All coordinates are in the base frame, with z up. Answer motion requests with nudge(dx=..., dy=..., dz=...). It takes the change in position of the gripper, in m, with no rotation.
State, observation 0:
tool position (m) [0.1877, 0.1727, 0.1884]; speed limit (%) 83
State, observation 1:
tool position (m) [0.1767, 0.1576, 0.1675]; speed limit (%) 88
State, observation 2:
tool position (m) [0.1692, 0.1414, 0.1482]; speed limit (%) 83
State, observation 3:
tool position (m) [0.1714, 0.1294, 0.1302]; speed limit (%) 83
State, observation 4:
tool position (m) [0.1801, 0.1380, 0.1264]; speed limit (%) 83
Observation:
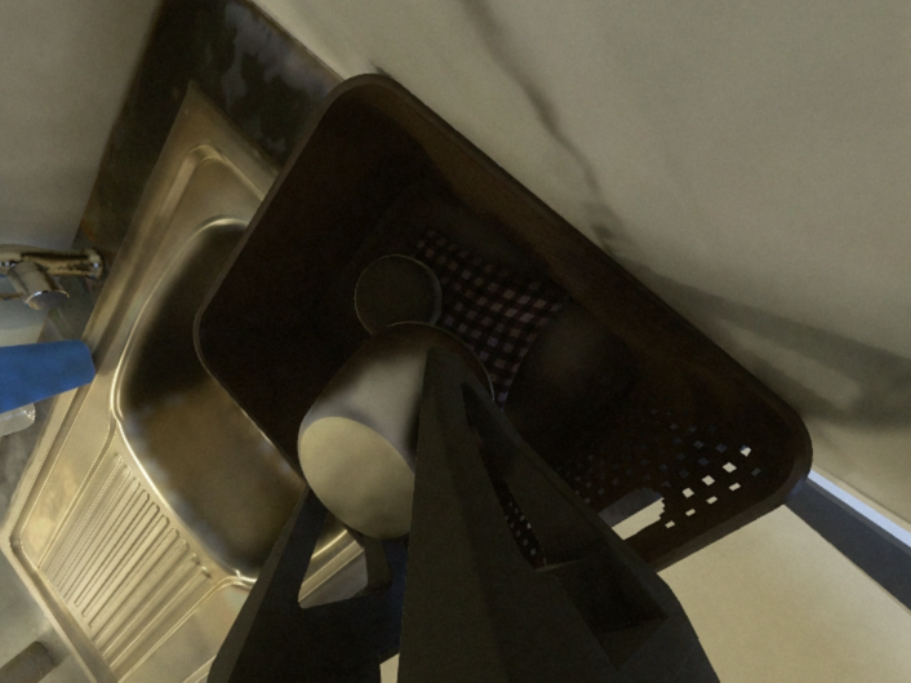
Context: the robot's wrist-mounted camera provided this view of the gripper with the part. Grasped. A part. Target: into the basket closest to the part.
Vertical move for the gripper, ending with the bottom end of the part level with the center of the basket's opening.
nudge(dx=0.0000, dy=0.0000, dz=-0.0060)

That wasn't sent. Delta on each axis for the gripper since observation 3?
[0.0087, 0.0086, -0.0038]
